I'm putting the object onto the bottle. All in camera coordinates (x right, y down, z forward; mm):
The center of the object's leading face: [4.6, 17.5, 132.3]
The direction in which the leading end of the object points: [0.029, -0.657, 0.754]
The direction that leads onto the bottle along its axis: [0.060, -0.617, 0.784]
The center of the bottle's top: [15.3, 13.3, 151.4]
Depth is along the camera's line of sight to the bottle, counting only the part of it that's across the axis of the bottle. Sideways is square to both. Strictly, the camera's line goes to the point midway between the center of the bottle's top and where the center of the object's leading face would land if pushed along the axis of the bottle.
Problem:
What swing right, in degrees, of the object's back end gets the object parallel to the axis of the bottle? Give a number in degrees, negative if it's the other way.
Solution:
-1.7
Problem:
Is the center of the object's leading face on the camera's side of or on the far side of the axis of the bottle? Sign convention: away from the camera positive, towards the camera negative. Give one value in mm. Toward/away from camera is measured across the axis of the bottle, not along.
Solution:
-9
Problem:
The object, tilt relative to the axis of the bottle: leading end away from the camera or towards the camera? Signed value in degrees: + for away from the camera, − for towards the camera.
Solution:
-2.9
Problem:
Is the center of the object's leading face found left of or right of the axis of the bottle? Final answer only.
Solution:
left
